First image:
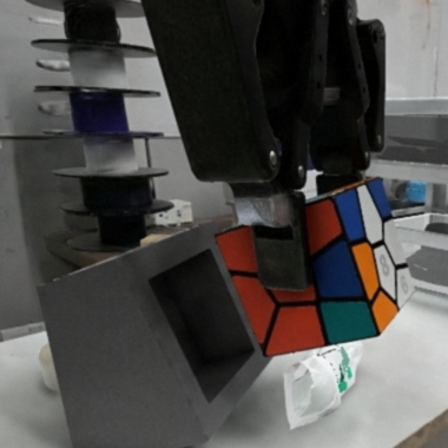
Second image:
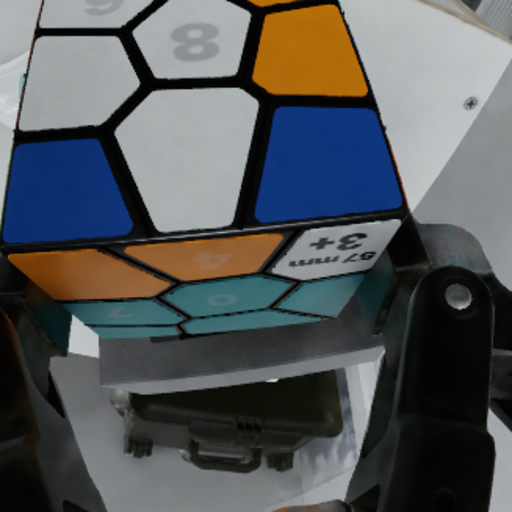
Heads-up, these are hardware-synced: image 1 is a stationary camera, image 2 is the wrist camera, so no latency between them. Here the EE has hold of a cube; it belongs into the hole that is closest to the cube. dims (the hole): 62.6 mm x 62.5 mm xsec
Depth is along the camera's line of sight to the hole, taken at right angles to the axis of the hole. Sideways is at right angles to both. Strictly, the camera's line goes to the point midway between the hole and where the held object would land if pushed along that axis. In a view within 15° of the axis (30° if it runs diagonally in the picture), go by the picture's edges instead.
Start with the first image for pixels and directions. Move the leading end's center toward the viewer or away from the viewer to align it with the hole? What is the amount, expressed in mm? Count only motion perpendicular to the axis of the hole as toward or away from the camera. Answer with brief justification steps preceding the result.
The first image: leading end at (270, 279), hole at (209, 320)
The second image: leading end at (209, 223), hole at (232, 240)
Let g be the gap along the axis, d the offset away from the first image's camera, and s the offset downward in the first image
s ≈ -10.3 mm
In the first image it looks 32.6 mm out along the axis: 0.86 g + 0.51 d + 0.01 s = 32.6
In the second image it looks -3.1 mm across the axis (right is positive): -0.86 d + 0.5 s = -3.1
Solving: g = 39.4 mm, d = -2.4 mm
Answer: 2.4 mm away
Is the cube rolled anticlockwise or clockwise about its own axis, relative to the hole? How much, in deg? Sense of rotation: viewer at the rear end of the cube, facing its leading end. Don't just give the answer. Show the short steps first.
Across its leading end, its midline runs from (247, 220) to (292, 334)
Matched to the hole, that would run from (247, 220) to (293, 334)
So it's rolled about 1° clockwise
Answer: 1 degree clockwise
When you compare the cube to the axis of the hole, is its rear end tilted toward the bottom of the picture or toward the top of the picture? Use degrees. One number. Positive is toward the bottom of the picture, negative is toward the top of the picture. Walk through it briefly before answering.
Leading end at (270, 279)
50 mm back along its center line: (365, 254)
If it were straight, that would be at (369, 248)
The difference has a component of 4.4 px toward the bottom of the picture
At about 2.3 px/mm, that's 4.4 / 2.3 = 1.9 mm
Its rear end leans asin(1.9 / 50) = 2° that way, so its leading end points toward the top of the picture
Answer: 2
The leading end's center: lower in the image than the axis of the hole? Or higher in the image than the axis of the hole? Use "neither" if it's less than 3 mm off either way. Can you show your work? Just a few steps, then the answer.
Leading end at (270, 279), hole at (209, 320)
Gap along the axis ≈ 39.4 mm
Pushed straight in, it lands at (200, 301)
Its miss has a component of 21.1 px toward the top of the picture
Scale that way ≈ 2.04 px/mm
Offset = 21.1 / 2.04 = 10.3 mm
Answer: Higher
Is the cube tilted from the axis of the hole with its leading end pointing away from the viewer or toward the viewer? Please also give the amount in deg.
10 degrees away
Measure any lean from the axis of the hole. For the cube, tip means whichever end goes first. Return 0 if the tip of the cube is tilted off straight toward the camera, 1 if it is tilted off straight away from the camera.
1
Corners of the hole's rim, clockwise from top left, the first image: (147, 279), (210, 247), (255, 351), (208, 404)
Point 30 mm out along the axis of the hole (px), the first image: (262, 304)
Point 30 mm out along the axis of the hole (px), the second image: (212, 203)
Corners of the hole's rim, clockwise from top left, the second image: (142, 179), (305, 144), (342, 312), (150, 343)
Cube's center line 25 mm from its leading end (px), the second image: (202, 174)
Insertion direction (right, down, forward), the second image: [0.26, 0.47, 0.85]
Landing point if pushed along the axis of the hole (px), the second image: (237, 269)
